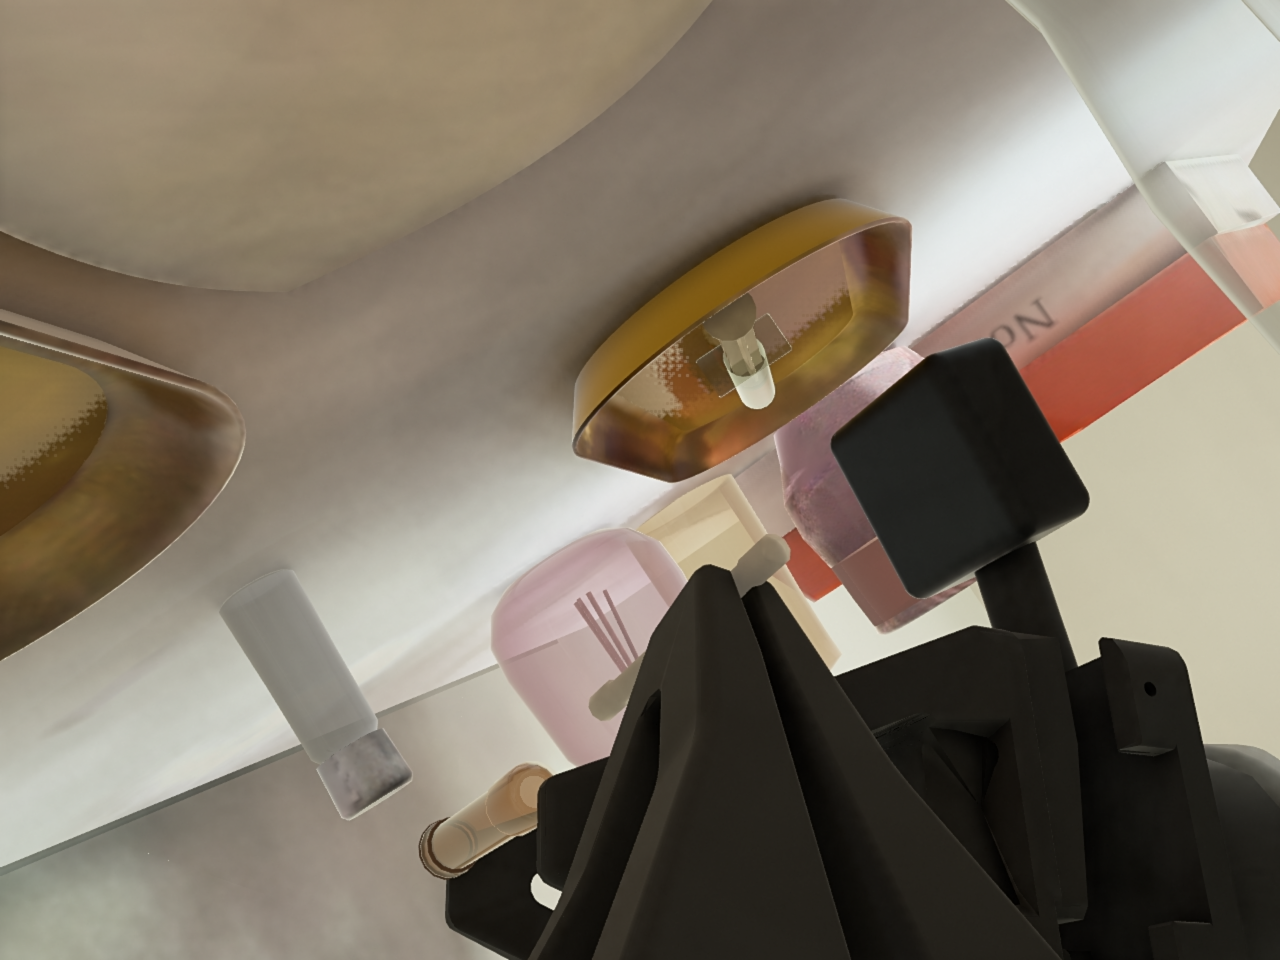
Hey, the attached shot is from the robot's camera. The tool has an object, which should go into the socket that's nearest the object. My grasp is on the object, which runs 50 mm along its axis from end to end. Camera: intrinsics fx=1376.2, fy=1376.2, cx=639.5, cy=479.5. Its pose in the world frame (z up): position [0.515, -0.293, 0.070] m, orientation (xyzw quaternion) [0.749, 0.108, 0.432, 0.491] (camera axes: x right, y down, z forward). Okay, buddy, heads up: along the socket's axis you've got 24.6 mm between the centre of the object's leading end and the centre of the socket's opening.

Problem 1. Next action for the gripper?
Shift the object 1 mm to the left and 5 mm toward the bottom of the picture. Then guide it straight in.

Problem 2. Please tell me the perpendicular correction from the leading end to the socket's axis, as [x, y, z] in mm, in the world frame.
[-3.8, -0.8, 3.2]

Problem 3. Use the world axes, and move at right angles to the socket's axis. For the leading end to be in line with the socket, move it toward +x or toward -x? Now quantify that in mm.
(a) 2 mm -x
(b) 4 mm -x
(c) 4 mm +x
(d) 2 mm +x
b

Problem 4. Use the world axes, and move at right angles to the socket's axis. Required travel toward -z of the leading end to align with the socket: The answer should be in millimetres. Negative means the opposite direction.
-3

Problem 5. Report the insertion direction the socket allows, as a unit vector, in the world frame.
[0.26, -0.96, 0.06]

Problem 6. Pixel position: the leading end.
[602, 706]

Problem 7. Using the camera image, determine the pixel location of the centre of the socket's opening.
[534, 792]

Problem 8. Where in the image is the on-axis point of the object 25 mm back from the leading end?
[677, 637]

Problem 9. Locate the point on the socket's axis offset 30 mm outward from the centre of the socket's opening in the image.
[608, 728]

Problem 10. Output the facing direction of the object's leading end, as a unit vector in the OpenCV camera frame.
[-0.38, 0.46, 0.80]

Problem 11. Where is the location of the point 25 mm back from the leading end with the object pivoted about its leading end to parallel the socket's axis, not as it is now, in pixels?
[677, 638]

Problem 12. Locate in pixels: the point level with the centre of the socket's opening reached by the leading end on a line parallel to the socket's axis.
[543, 760]

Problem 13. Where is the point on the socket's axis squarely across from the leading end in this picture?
[593, 741]
